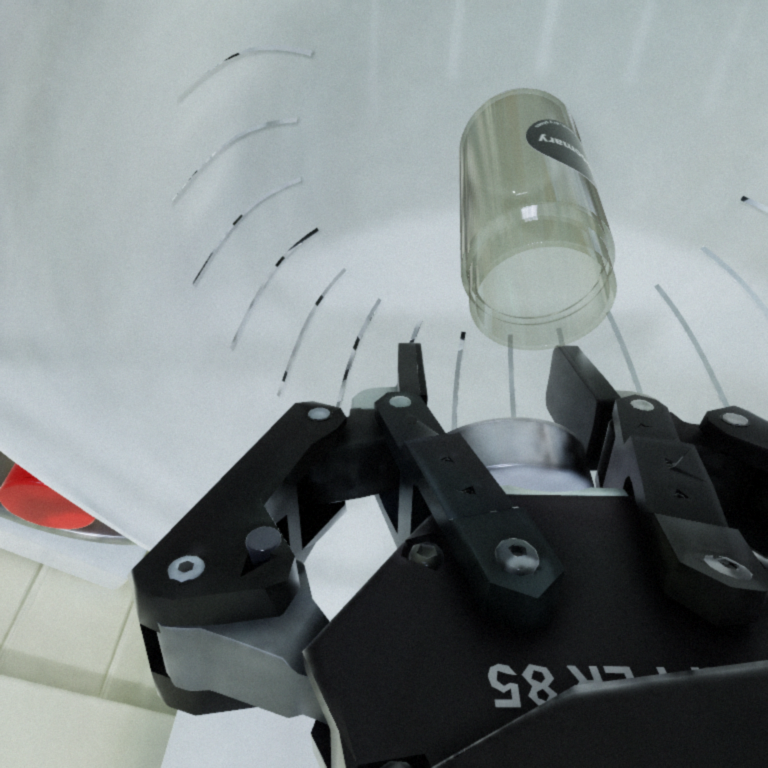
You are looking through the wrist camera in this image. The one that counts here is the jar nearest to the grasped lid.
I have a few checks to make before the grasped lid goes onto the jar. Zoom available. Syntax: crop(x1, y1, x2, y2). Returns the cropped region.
crop(300, 210, 680, 590)
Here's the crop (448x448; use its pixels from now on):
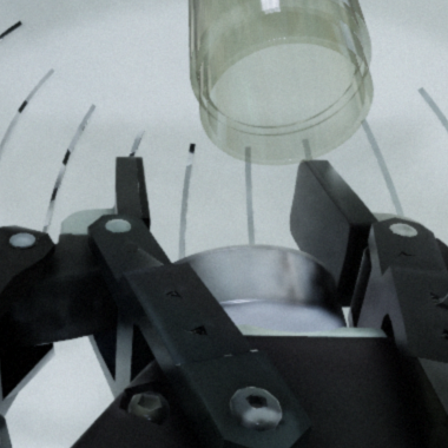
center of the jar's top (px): [284, 108]
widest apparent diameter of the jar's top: 176 px
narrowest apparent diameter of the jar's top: 126 px
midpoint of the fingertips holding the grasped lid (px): [215, 190]
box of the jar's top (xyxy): [198, 37, 373, 166]
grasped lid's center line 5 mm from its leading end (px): [238, 317]
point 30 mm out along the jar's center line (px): [300, 207]
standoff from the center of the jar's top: 0.0336 m
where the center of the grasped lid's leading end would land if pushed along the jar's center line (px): [228, 190]

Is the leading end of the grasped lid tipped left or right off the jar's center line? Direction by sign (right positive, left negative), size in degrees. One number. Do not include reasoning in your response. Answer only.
-5

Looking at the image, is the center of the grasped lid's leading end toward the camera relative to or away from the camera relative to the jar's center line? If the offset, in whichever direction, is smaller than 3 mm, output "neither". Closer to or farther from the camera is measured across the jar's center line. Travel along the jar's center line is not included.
away

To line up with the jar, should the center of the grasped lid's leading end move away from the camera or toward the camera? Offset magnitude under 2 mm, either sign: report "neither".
toward

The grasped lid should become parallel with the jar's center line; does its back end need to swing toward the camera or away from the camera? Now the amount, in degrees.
toward, 3°

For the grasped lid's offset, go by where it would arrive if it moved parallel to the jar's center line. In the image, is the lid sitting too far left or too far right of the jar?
Left

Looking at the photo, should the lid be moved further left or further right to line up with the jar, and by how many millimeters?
Further right, 15.3 mm
